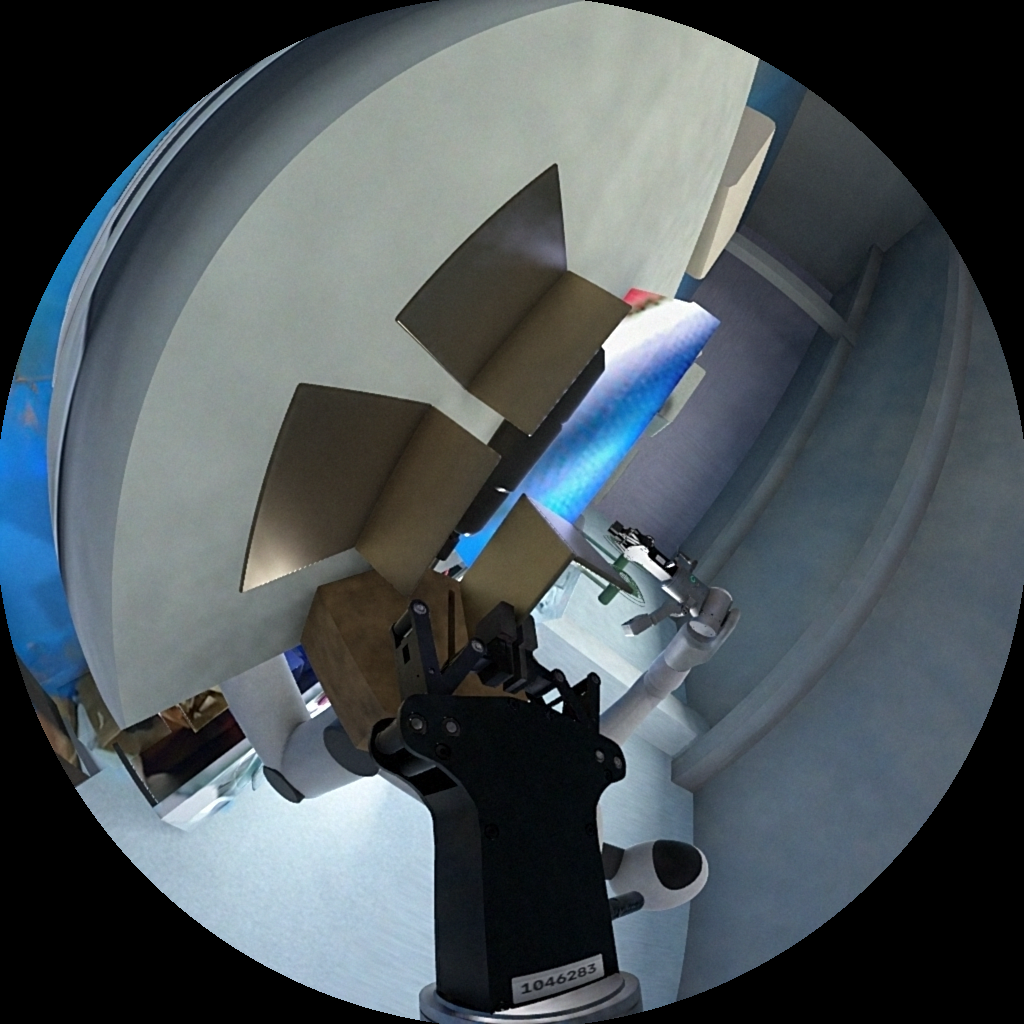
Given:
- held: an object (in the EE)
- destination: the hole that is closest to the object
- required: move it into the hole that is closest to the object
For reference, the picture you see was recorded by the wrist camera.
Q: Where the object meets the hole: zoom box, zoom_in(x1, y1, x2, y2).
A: zoom_in(340, 510, 620, 790)
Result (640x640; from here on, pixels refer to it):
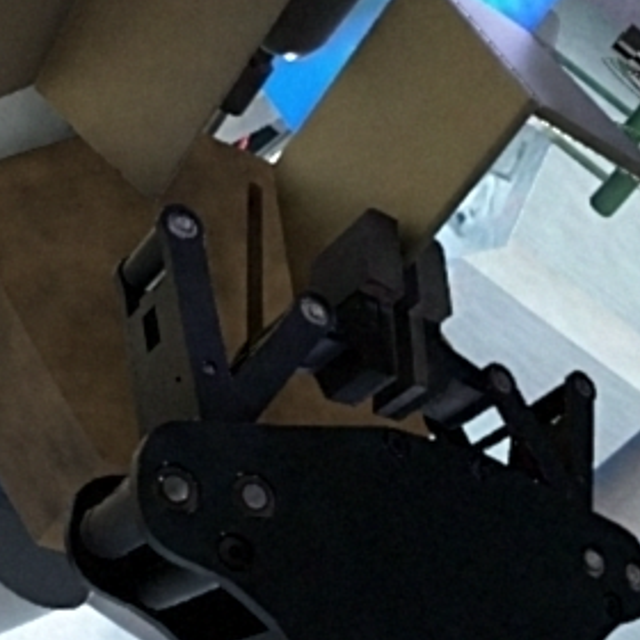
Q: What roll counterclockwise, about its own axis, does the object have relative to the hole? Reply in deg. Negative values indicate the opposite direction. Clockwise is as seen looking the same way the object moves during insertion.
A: -1
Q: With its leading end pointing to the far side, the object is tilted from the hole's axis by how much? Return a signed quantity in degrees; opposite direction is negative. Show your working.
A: If it were straight, the object would be seen about 51° from end-on
It's seen about 62° from end-on
Its rear end leans 62 - 51 = 11° to the far side, so its leading end points to the near side
So: -11
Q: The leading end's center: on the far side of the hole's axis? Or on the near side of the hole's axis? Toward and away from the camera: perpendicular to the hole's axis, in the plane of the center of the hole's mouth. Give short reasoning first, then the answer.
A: Leading end at [289, 255], hole at [254, 296]
Gap along the axis ≈ 11.0 mm
Pushed straight in, it lands at [267, 282]
Its miss has a component of 18.1 px to the far side
Scale that way ≈ 2.74 px/mm
Offset = 18.1 / 2.74 = 6.6 mm
So: Far side
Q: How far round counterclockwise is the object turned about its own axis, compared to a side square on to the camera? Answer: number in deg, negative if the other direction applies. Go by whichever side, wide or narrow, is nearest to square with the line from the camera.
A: 26
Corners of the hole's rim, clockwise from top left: [248, 180], [262, 186], [266, 445], [247, 440]
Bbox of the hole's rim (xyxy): [247, 180, 266, 445]
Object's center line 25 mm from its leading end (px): [348, 177]
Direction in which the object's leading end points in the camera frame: [-0.57, 0.80, 0.17]
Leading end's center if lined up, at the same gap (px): [276, 268]
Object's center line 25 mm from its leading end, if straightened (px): [344, 186]
